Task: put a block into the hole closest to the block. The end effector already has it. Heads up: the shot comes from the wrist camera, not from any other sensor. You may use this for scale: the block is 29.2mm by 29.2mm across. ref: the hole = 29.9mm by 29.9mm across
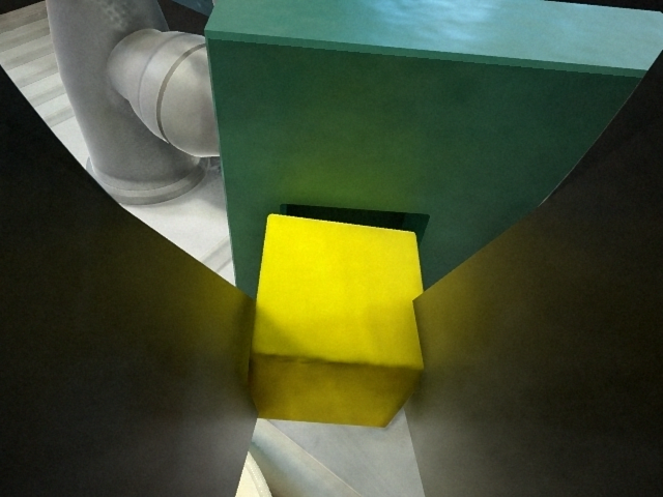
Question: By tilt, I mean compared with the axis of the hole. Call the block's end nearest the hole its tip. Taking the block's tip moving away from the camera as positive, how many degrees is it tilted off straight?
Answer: -2°
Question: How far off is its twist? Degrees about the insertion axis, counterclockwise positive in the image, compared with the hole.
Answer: -5
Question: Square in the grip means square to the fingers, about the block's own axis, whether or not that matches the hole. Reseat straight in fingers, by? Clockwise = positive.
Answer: -10°
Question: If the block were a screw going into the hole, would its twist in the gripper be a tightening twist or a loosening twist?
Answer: It would be a tightening twist of 10 degrees.
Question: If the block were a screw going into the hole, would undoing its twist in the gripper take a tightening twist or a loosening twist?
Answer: It would take a loosening twist of 10 degrees.
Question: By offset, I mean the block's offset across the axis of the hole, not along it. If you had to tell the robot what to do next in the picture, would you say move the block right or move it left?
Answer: I'd say move it right.
